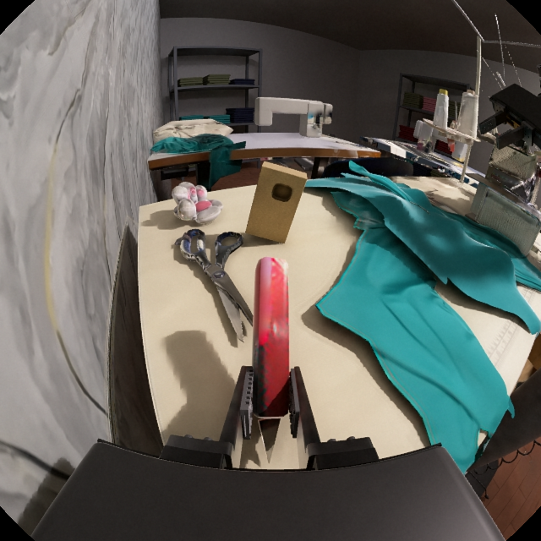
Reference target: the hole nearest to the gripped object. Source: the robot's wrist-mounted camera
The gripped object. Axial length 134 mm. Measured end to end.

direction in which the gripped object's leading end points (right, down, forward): [0.01, -0.90, 0.43]
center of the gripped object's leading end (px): (271, 261)
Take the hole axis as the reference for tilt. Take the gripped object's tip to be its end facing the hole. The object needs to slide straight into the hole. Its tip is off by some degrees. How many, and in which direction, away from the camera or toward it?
26.9 degrees, toward the camera.
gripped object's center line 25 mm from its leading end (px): (271, 294)
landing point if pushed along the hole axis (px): (281, 195)
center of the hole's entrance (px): (281, 192)
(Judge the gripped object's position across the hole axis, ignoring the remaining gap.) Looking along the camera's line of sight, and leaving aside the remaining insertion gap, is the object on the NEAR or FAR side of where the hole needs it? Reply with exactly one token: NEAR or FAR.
FAR
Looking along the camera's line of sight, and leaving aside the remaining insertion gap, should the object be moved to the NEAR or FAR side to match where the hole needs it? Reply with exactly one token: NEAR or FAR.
NEAR
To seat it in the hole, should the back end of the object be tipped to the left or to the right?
left
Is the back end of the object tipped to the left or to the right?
right
